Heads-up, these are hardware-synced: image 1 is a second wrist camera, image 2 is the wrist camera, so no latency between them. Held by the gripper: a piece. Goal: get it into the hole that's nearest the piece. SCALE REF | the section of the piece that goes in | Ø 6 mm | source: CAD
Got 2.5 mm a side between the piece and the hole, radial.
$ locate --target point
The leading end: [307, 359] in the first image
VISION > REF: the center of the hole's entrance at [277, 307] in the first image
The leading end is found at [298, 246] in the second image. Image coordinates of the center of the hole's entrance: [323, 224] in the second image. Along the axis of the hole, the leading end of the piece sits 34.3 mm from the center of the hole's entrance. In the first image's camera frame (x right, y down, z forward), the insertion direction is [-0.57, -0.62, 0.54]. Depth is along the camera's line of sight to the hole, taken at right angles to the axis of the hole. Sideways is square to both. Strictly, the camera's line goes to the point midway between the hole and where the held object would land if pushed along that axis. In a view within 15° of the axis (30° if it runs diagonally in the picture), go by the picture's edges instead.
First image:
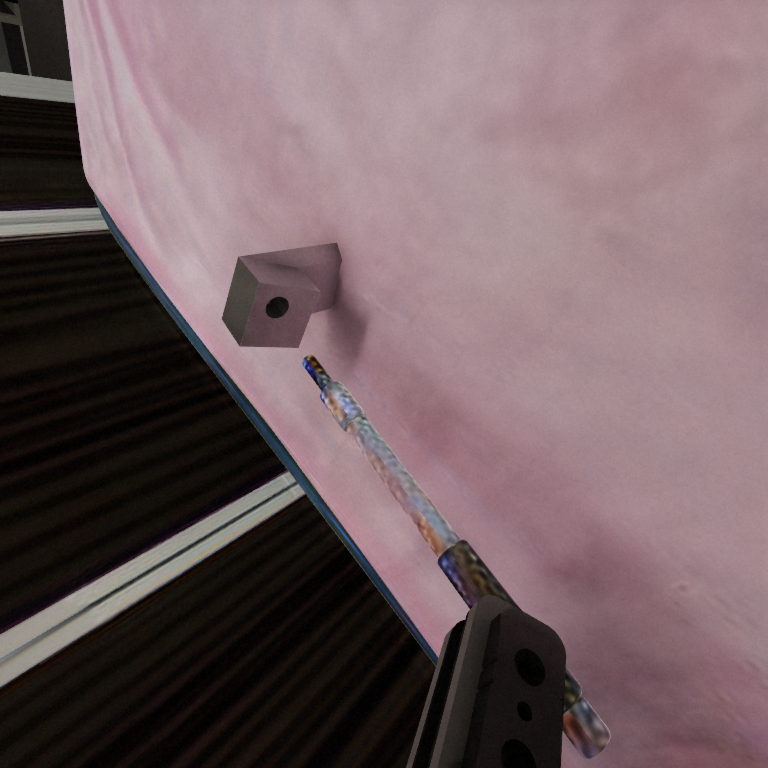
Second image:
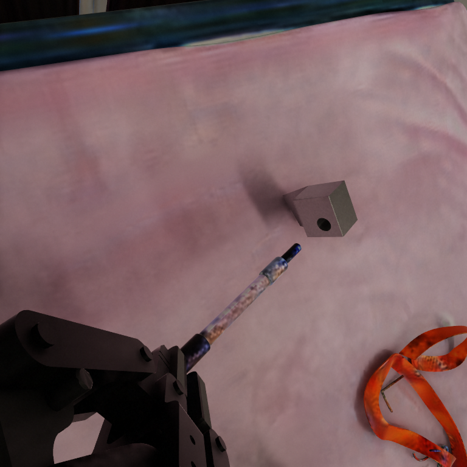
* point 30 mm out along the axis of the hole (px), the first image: [308, 345]
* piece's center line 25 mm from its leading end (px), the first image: [338, 400]
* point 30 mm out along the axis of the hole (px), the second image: [302, 247]
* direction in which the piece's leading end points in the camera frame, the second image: [0.64, -0.51, 0.57]
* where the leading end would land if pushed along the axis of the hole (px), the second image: [323, 219]
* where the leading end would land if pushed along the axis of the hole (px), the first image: [272, 315]
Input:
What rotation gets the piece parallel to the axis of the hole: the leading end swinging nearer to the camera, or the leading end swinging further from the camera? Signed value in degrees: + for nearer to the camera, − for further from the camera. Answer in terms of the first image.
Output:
-1
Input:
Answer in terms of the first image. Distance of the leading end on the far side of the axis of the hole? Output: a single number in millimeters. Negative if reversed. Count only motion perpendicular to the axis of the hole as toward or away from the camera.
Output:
1.8
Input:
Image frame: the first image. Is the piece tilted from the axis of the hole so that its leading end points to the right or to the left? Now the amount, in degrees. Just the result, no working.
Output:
1 degree right
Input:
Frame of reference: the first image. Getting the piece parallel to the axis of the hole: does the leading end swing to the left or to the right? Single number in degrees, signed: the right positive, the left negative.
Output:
-1
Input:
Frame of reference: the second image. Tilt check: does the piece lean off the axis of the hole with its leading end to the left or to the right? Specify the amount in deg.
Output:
1 degree right
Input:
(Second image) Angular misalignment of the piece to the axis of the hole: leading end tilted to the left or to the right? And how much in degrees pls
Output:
1 degree right
